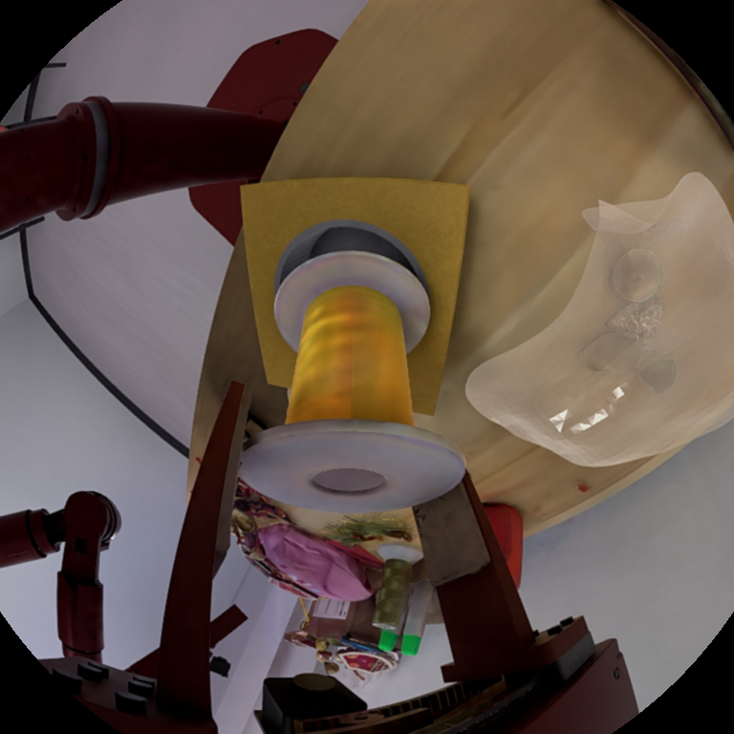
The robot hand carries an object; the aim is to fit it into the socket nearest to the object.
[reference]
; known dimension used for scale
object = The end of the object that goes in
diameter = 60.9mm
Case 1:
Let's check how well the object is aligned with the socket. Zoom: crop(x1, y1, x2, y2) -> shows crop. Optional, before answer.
crop(160, 140, 530, 510)
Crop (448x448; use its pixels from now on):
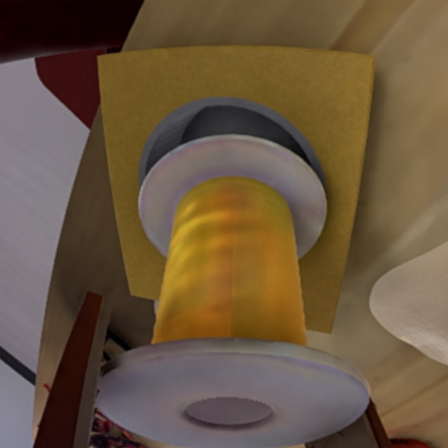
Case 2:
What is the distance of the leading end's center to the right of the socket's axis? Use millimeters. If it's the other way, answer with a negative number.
7.3
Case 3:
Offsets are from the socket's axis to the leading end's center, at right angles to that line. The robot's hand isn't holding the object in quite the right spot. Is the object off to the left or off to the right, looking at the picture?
It's off to the right.
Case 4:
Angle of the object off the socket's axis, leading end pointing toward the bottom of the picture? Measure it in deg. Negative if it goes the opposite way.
-15.2
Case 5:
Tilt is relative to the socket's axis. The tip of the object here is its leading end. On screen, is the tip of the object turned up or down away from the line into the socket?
up
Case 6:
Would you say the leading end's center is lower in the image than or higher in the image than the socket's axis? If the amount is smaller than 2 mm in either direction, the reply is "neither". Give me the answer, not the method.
neither
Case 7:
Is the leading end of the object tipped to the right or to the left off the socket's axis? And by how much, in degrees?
14.6° left
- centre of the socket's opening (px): (225, 194)
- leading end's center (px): (232, 215)
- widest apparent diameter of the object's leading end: 186 px
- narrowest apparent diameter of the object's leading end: 141 px
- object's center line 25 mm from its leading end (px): (229, 273)
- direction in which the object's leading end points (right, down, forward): [-0.01, -0.76, 0.65]
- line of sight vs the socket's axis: 28.7°
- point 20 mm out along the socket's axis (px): (206, 218)
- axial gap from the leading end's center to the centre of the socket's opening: 15.4 mm
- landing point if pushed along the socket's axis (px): (244, 197)
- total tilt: 21.3°
